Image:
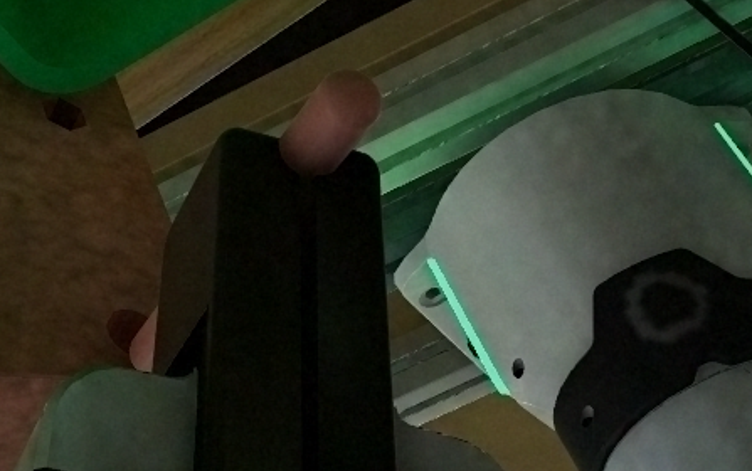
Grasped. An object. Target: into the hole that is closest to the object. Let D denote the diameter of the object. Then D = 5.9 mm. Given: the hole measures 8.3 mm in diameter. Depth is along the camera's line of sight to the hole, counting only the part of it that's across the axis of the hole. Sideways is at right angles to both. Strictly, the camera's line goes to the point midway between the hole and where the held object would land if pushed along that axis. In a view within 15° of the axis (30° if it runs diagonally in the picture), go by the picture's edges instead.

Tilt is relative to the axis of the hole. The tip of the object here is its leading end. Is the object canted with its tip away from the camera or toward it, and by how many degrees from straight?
Tip away from the camera, 22°
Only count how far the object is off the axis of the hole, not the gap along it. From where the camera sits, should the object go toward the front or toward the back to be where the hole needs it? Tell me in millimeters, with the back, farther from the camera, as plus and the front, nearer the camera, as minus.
+4.5 mm
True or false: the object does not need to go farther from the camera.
False
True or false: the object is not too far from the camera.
True
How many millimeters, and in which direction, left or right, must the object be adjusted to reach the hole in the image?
3.1 mm, left
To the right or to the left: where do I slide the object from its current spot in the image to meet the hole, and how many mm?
To the left, 3.1 mm
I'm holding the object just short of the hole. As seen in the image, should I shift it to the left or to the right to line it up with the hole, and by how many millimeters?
To the left, 3.1 mm
